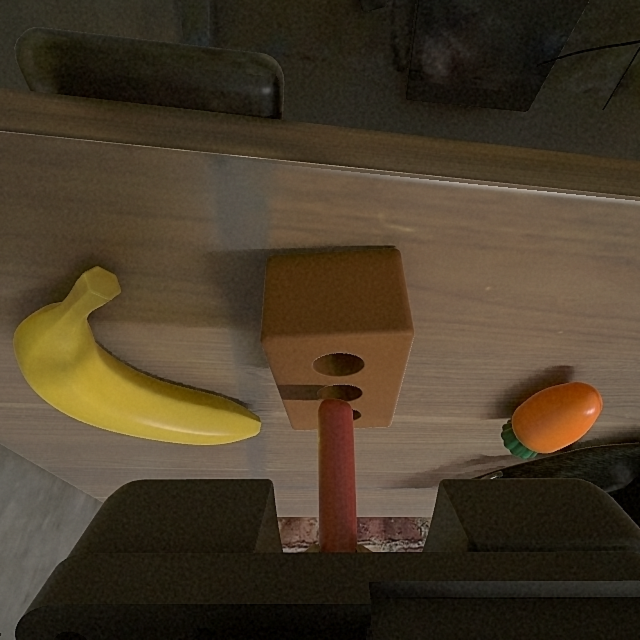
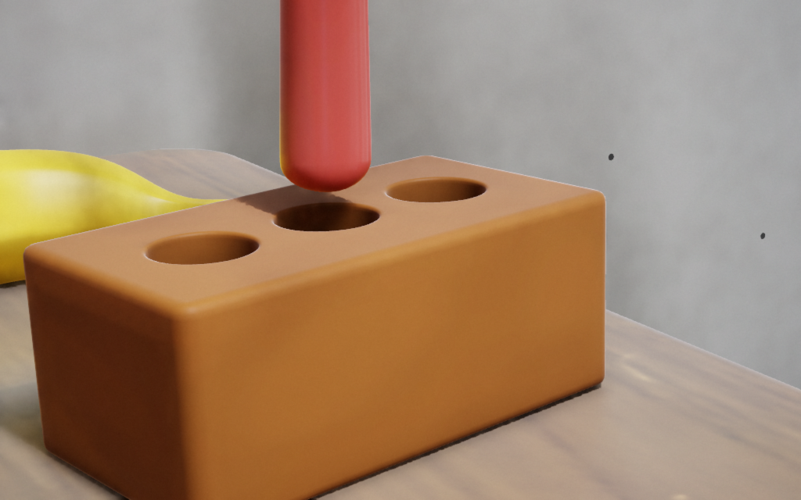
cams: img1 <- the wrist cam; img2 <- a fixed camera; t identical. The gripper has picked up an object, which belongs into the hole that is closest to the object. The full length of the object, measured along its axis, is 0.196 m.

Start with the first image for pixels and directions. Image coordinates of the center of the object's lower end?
[334, 401]
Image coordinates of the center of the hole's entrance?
[339, 393]
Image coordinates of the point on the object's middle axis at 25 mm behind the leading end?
[331, 458]
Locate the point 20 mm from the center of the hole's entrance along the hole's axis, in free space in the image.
[341, 438]
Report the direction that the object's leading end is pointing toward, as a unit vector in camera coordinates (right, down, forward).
[0.08, -0.79, 0.61]
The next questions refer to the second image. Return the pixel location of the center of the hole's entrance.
[326, 217]
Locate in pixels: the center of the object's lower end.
[326, 191]
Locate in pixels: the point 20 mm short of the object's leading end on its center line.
[321, 84]
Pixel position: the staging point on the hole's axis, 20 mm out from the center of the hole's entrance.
[321, 112]
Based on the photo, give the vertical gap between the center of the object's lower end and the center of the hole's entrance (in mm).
4
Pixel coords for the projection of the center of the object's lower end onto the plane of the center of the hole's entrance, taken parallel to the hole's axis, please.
[327, 213]
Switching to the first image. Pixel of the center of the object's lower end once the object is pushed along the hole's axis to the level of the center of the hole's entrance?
[334, 392]
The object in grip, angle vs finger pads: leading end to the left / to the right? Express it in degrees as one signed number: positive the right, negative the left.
4
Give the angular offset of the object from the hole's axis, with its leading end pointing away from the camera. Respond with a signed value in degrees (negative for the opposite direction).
4
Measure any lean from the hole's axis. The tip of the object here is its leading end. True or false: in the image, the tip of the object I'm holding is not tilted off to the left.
True
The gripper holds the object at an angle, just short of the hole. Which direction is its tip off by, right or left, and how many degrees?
Right, 5 degrees
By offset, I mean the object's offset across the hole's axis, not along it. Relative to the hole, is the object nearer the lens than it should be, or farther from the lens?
Nearer
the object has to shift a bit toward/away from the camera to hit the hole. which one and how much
away, 2 mm
